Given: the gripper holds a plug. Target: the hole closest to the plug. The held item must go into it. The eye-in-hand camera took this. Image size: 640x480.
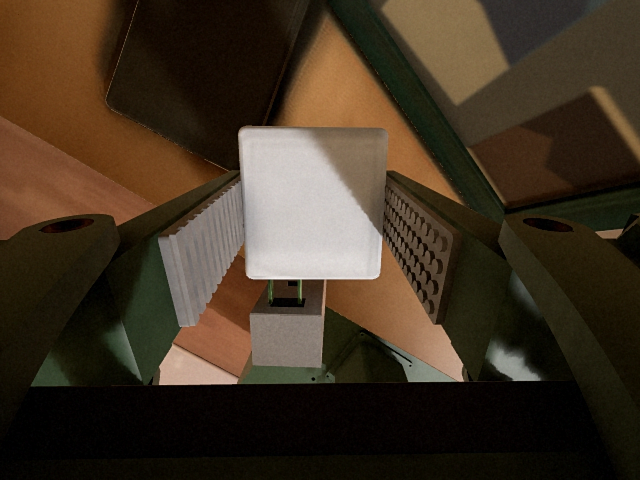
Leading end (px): (285, 301)
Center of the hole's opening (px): (286, 302)
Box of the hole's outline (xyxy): [265, 297, 305, 307]
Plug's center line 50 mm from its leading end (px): (283, 187)
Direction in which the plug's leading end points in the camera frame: [-0.01, 0.97, 0.23]
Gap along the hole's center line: 1.9 mm
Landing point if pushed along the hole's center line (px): (285, 304)
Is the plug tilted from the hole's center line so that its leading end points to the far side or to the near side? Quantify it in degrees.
Near side, 1 deg
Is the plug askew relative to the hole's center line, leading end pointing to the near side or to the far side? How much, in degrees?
Near side, 1 deg
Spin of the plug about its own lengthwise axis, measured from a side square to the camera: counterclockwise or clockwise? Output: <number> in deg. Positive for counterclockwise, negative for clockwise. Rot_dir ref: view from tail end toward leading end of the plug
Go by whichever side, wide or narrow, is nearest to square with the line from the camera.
-6
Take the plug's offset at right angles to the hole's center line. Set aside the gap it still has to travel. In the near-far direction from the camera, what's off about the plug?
It's too near the camera.
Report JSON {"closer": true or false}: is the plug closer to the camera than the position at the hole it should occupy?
{"closer": true}
